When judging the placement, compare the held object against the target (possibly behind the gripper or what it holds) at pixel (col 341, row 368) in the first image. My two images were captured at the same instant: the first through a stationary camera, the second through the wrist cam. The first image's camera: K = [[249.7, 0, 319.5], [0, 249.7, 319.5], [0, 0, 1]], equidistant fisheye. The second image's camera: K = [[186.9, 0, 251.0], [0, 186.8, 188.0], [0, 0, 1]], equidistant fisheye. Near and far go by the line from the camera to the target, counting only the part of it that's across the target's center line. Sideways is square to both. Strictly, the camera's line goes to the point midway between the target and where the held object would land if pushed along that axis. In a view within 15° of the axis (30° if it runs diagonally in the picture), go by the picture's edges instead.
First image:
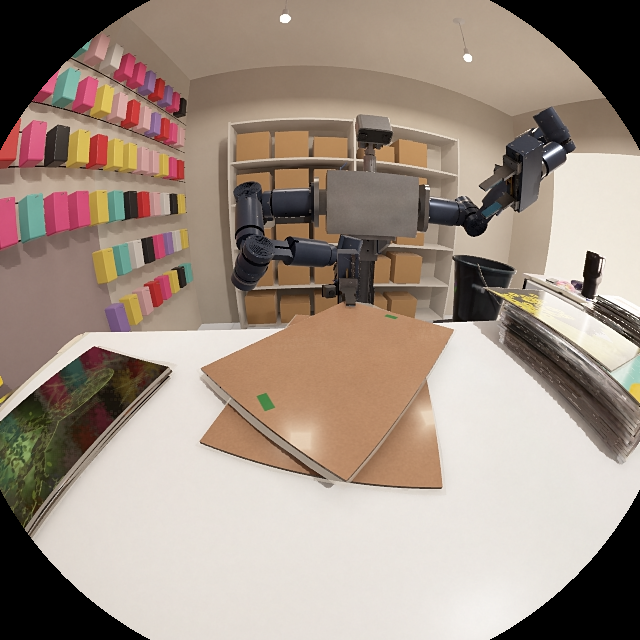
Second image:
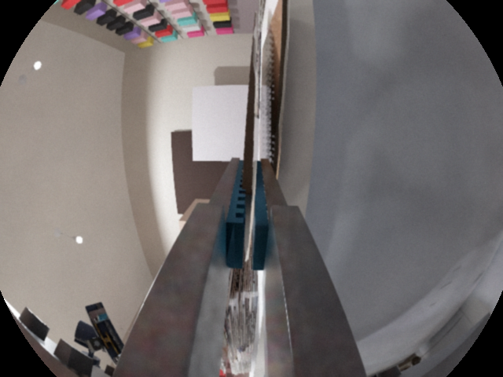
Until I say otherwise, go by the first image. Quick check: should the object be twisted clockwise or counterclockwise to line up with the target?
counterclockwise
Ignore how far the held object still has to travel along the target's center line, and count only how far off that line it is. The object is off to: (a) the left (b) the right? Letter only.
b
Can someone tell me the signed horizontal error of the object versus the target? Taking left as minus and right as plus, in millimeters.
+8 mm
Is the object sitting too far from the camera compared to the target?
Yes
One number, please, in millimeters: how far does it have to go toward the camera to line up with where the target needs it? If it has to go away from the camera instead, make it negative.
+25 mm
